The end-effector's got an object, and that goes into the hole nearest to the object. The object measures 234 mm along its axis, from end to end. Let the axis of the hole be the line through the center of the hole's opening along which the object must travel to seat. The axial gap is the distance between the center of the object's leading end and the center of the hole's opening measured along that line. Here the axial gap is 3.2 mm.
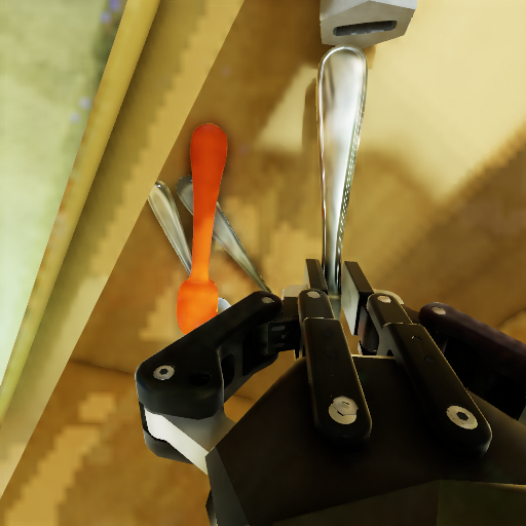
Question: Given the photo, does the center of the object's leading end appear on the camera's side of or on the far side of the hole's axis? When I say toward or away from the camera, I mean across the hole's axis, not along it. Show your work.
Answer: Leading end at [343, 46], hole at [364, 28]
Gap along the axis ≈ 3.2 mm
Pushed straight in, it lands at [344, 38]
Its miss has a component of 7.7 px away from the camera
Scale that way ≈ 1.1 px/mm
Offset = 7.7 / 1.1 = 7.0 mm
Final answer: Far side
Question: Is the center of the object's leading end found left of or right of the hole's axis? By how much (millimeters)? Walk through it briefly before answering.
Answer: Leading end at [343, 46], hole at [364, 28]
Gap along the axis ≈ 3.2 mm
Pushed straight in, it lands at [344, 38]
Its miss has a component of 19.8 px left
Scale that way ≈ 2.41 px/mm
Offset = 19.8 / 2.41 = 8.2 mm
Final answer: Left, 8.2 mm
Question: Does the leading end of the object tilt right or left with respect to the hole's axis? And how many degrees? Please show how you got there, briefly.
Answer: Leading end at [343, 46]
50 mm back along its center line: [337, 162]
If it were straight, that would be at [338, 162]
The difference has a component of 1.6 px left
At about 2.13 px/mm, that's 1.6 / 2.13 = 0.8 mm
Its back end leans asin(0.8 / 50) = 1° that way, so its leading end points right
Final answer: Right, 1 degree
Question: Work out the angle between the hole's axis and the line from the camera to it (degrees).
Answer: 67 degrees
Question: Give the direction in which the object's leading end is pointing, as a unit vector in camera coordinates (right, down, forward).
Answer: [0.01, -0.98, -0.22]
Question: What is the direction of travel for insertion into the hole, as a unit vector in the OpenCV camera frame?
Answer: [-0.01, -0.98, -0.21]
